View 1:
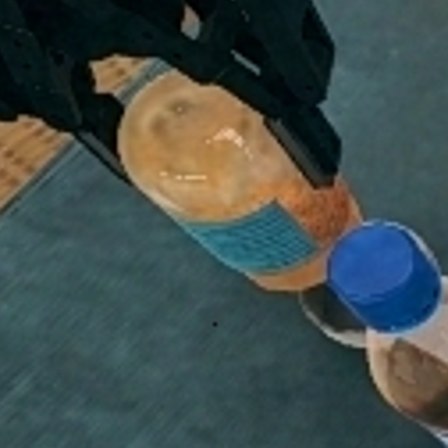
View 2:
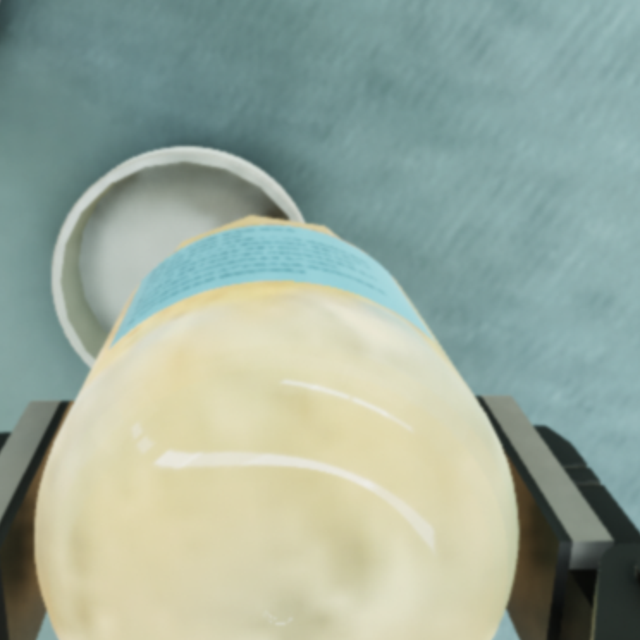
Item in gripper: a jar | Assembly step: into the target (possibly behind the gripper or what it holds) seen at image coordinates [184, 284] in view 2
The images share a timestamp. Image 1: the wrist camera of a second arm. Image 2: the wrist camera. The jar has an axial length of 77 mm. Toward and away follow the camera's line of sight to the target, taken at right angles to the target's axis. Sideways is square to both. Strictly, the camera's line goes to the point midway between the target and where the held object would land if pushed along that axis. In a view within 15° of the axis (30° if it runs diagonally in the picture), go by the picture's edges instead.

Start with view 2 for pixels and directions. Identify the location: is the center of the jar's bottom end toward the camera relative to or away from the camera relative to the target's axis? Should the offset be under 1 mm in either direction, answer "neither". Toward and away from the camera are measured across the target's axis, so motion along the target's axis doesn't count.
Away
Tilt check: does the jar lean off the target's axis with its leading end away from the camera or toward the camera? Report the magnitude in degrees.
0 deg
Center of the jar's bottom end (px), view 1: (300, 236)
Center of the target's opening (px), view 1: (365, 276)
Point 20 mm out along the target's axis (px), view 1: (345, 253)
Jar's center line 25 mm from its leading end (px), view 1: (268, 201)
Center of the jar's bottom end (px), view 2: (266, 349)
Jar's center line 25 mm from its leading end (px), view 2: (269, 401)
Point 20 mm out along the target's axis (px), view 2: (176, 310)
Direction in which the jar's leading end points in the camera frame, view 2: [-0.02, -0.21, 0.98]
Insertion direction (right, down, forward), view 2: [-0.02, -0.20, 0.98]
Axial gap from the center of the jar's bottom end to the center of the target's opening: 24.4 mm
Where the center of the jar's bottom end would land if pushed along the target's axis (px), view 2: (264, 312)
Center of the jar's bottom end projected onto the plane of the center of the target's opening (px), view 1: (327, 265)
